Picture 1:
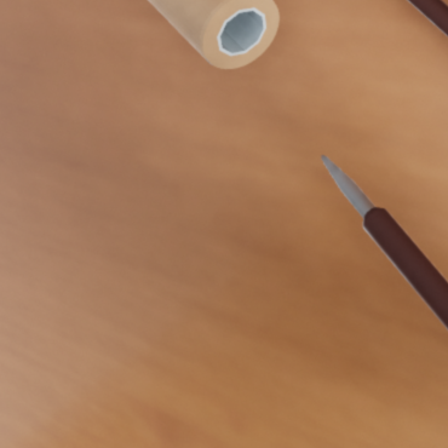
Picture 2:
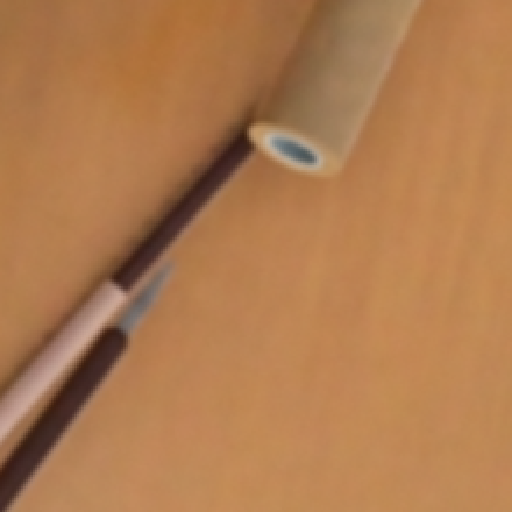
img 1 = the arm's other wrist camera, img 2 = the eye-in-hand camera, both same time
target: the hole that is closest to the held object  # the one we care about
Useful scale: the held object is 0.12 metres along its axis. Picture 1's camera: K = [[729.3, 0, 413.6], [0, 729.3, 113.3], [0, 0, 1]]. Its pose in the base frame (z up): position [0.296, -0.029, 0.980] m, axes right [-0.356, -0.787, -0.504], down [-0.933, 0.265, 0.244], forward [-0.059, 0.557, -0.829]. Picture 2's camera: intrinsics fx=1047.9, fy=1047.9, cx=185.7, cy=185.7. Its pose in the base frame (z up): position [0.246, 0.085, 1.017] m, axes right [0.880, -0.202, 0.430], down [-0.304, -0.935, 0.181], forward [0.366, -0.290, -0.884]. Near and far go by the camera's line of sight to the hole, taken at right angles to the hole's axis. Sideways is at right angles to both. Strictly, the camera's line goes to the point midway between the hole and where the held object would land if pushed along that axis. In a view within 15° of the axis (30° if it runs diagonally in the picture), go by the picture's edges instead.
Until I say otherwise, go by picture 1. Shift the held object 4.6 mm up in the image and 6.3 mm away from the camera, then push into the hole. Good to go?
No. That move goes the wrong way. Tilt the held object's rear end 5 degrees up in the image and 9 degrees towards the camera, pivoting on its leading end. Shift the held object 4.6 mm up in the image and 6.3 mm towards the camera. Then guide it straight in.
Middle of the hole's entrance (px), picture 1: (242, 32)
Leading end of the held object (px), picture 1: (321, 155)
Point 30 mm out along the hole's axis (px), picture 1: (372, 156)
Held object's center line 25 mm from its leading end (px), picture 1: (437, 293)
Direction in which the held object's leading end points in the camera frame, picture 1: [-0.64, -0.69, 0.35]
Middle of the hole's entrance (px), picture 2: (293, 150)
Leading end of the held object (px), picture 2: (174, 259)
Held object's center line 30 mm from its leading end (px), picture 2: (23, 462)
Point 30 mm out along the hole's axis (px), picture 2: (193, 357)
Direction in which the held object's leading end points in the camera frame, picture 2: [0.58, -0.76, 0.28]
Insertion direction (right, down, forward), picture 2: [0.44, -0.86, 0.27]
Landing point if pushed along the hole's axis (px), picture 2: (244, 120)
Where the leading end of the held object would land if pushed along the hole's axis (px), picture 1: (240, 74)
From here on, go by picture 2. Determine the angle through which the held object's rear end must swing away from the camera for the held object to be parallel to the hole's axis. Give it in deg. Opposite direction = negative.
1
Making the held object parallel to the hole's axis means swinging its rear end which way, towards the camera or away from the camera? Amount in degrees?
Away, 1 degree
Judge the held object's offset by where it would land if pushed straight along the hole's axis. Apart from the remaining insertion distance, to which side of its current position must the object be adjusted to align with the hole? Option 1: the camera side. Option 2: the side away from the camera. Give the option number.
2
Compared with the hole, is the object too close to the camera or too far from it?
Too close
